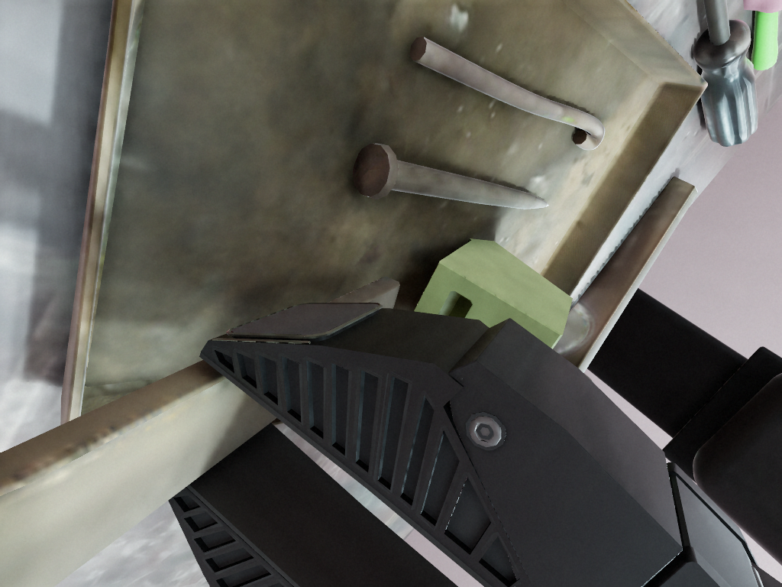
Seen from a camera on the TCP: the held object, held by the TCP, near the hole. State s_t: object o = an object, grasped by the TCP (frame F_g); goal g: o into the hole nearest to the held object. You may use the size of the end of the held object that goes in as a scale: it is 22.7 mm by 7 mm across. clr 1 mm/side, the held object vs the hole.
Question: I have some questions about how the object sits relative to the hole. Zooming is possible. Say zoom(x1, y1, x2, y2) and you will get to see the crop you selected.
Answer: zoom(310, 210, 510, 410)
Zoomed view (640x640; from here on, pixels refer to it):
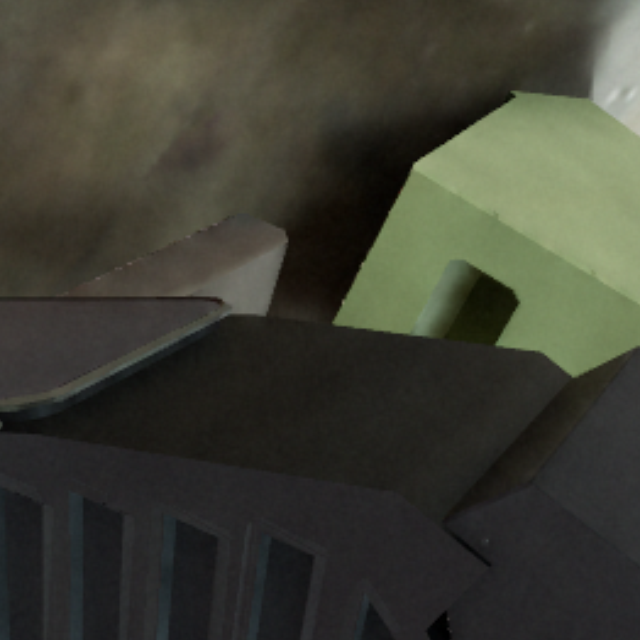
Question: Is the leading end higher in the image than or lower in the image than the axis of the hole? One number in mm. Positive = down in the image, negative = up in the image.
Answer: -7.2
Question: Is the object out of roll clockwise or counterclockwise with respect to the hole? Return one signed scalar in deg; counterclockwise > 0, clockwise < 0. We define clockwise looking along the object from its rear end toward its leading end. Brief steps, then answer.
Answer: Across its leading end, its midline runs from (212, 296) to (267, 321)
Matched to the hole, that would run from (214, 291) to (266, 325)
So it's rolled about 9° counterclockwise
=> 9
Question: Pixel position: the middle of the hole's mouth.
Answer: (438, 362)
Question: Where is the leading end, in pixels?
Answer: (240, 308)
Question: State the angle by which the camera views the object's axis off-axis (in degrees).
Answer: 29°
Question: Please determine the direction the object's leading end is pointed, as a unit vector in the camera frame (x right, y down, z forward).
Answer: [0.40, -0.23, 0.89]
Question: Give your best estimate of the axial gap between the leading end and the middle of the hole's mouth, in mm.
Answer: 11.2 mm
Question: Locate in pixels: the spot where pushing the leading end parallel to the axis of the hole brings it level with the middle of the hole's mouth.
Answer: (280, 280)
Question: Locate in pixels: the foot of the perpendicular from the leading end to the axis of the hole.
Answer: (406, 396)
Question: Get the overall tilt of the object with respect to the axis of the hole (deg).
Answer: 2°
